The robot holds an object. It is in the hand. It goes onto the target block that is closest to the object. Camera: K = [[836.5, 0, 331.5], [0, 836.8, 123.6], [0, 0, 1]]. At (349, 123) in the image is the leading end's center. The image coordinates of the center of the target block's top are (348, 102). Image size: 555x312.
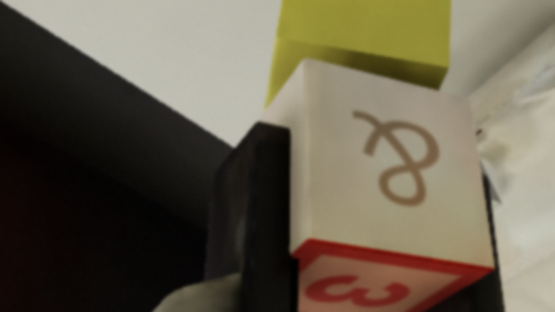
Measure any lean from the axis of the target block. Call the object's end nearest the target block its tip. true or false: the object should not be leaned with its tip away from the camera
false
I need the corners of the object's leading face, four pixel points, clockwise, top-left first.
(304, 54), (472, 97), (384, 177), (235, 147)
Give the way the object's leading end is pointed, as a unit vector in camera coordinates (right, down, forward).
[-0.03, -0.85, 0.52]
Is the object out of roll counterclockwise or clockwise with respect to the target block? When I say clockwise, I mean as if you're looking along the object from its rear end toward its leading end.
Clockwise
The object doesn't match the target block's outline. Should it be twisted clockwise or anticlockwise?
anticlockwise
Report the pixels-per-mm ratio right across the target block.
5.8
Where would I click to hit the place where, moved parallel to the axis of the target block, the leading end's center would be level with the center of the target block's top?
(351, 102)
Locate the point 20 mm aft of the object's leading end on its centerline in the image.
(354, 231)
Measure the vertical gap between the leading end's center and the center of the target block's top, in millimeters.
4.4
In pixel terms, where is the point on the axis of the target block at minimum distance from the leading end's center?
(346, 123)
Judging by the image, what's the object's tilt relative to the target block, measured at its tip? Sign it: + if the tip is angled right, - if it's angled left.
-7.6°
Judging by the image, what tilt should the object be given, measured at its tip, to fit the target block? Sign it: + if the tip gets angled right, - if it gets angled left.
7.6°
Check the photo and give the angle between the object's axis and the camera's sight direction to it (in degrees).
58.4
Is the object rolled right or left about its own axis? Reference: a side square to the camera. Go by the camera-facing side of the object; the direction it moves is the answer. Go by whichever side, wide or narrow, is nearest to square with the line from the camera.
Right
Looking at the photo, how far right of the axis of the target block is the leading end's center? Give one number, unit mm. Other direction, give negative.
0.5
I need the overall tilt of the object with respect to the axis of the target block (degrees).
7.9
